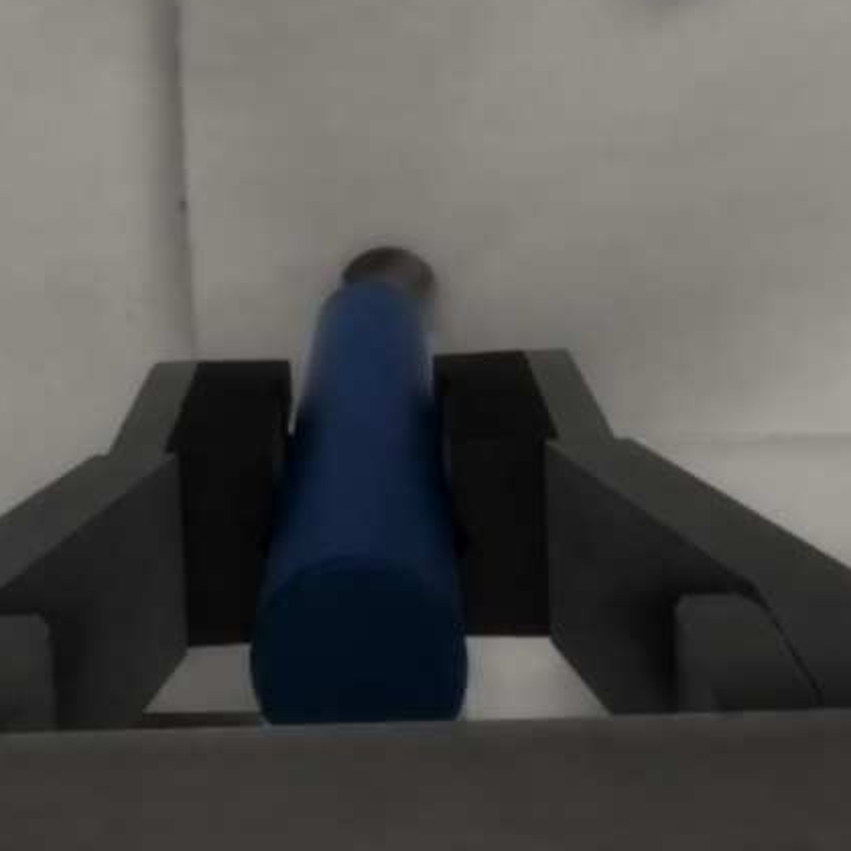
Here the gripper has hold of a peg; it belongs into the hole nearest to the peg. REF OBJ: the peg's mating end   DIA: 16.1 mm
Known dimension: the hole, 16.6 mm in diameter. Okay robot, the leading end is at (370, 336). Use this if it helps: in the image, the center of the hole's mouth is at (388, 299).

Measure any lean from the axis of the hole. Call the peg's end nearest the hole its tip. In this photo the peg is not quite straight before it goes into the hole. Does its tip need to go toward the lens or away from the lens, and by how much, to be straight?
Toward the lens, 2.6°
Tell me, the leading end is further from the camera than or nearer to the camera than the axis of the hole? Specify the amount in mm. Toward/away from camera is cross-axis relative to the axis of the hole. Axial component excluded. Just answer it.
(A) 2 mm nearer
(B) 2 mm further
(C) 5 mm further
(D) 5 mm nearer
A
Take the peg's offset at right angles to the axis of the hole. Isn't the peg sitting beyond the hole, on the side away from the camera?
No
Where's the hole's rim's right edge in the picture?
(441, 300)
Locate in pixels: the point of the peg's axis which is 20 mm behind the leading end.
(367, 421)
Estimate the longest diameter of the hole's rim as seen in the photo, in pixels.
106
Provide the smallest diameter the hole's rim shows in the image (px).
101
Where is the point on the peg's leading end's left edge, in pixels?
(312, 335)
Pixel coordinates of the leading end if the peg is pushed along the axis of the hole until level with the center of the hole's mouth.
(371, 288)
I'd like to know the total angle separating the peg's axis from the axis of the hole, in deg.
2.6
